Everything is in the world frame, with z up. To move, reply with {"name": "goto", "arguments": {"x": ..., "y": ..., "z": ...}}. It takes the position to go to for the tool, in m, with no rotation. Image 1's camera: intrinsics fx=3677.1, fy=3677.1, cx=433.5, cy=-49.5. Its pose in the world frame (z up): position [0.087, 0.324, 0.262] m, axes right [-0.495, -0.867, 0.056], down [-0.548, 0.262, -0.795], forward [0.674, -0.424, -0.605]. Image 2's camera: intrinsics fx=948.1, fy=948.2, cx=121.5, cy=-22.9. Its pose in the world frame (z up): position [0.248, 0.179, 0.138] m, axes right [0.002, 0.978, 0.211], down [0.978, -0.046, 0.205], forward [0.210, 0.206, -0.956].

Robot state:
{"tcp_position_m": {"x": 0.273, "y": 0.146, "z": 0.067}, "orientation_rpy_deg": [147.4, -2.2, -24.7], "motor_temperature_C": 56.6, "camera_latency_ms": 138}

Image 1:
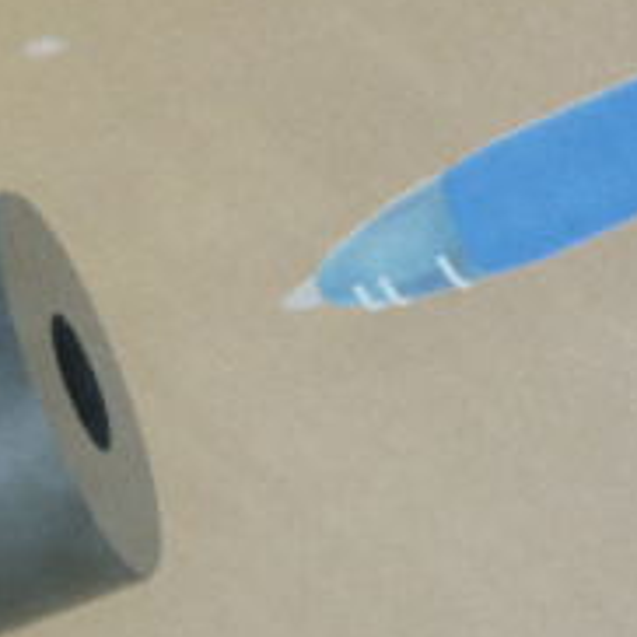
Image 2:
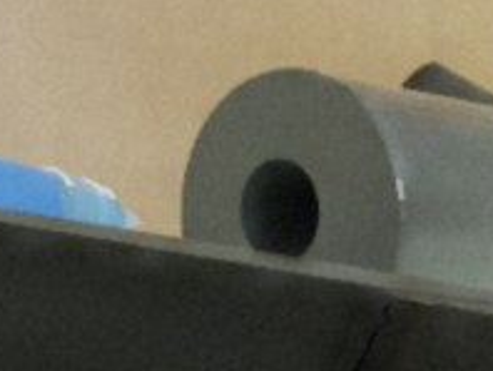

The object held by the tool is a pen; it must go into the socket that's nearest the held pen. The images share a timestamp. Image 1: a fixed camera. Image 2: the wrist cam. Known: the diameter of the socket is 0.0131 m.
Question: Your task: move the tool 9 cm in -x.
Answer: {"name": "goto", "arguments": {"x": 0.183, "y": 0.146, "z": 0.067}}
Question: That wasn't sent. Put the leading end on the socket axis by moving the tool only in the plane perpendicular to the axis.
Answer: {"name": "goto", "arguments": {"x": 0.269, "y": 0.149, "z": 0.071}}
